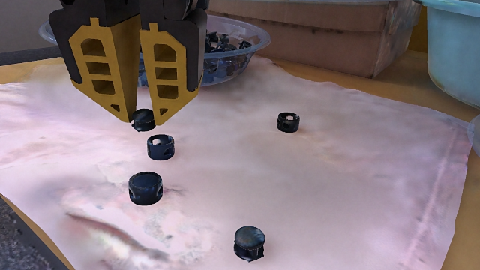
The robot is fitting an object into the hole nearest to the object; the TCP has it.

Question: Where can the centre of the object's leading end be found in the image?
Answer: (144,125)

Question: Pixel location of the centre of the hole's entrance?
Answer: (160,139)

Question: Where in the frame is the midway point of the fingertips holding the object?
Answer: (145,120)

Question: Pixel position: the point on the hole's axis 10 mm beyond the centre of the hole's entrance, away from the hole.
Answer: (160,125)

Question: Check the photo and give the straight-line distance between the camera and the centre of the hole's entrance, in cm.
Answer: 21.8 cm

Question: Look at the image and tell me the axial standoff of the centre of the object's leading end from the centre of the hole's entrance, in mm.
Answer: 11.1 mm

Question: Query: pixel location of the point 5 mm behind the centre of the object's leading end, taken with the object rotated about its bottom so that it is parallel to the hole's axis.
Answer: (144,117)

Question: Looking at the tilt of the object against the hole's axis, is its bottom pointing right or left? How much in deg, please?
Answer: Right, 2°

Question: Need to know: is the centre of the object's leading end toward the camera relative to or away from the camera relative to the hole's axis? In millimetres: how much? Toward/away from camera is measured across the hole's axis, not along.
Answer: Toward, 1.6 mm

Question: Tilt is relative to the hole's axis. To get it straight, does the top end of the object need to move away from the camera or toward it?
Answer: Away

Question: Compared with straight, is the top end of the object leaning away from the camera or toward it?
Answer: Toward
